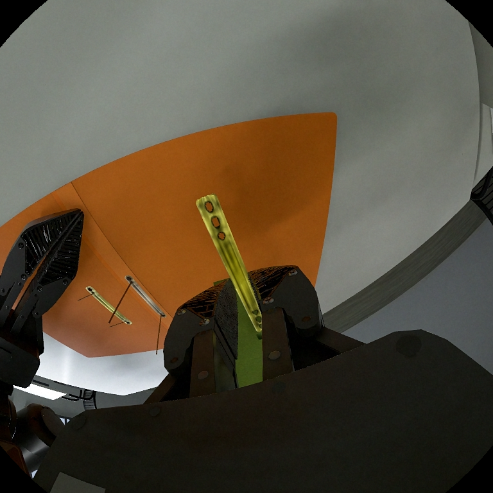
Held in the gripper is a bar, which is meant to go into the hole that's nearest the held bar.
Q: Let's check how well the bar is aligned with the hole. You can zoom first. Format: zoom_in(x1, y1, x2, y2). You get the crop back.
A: zoom_in(210, 270, 310, 370)
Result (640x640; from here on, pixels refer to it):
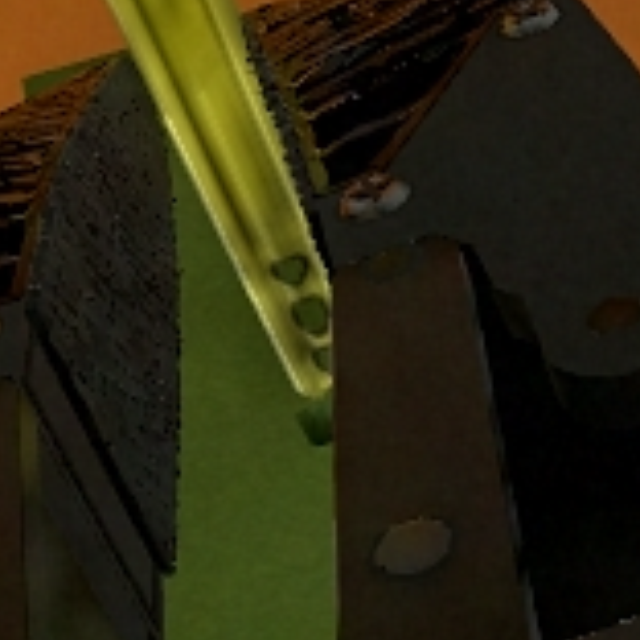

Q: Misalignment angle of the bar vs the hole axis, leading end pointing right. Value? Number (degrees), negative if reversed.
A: 6

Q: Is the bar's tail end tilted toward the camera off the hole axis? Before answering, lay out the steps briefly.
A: If it were straight, the bar would be seen about 21° from end-on
It's seen about 37° from end-on
Its tail end leans 37 - 21 = 16° away from the camera, so its leading end points toward the camera
So: No

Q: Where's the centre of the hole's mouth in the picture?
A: (357, 413)

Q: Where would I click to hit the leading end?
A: (343, 385)

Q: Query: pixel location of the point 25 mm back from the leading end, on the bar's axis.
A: (298, 286)

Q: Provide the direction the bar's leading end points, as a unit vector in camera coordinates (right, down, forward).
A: [0.30, 0.80, 0.52]

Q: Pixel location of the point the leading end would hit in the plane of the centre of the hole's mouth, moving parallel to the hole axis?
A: (347, 401)

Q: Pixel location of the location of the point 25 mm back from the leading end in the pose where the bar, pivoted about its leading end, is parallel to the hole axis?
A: (326, 321)
